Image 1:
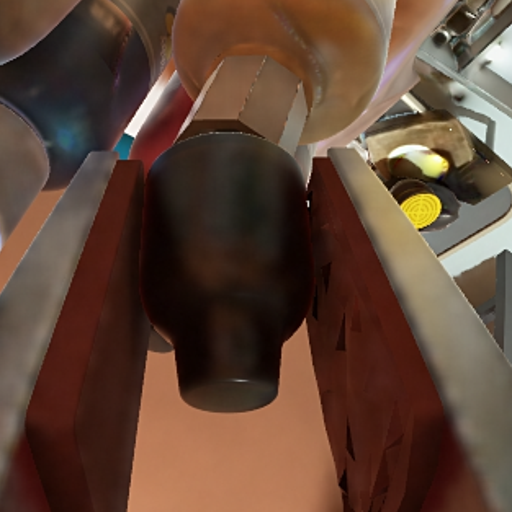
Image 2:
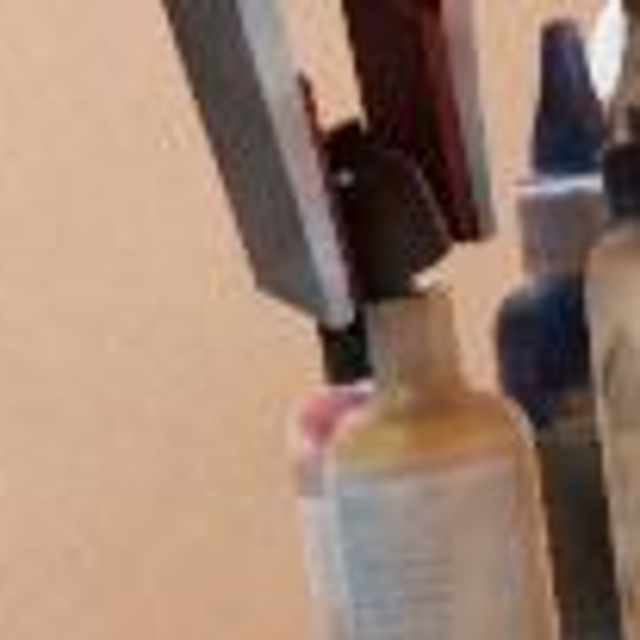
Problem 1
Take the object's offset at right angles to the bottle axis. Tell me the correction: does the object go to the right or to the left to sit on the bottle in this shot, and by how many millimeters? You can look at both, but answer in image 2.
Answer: To the right, 0.8 millimeters

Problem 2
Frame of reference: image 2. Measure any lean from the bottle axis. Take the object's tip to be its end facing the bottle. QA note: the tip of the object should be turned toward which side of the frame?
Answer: Left

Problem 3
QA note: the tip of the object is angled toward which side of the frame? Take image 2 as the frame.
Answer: Right

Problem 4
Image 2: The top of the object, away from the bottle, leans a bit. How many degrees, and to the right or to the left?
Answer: 17° to the left

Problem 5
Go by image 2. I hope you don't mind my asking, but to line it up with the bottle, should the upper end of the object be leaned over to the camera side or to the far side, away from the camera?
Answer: Far side

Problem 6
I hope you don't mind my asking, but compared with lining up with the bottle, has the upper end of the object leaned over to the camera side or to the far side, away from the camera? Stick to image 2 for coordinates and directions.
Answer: Camera side

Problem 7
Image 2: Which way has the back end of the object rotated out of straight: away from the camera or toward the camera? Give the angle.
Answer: Toward the camera, 6°
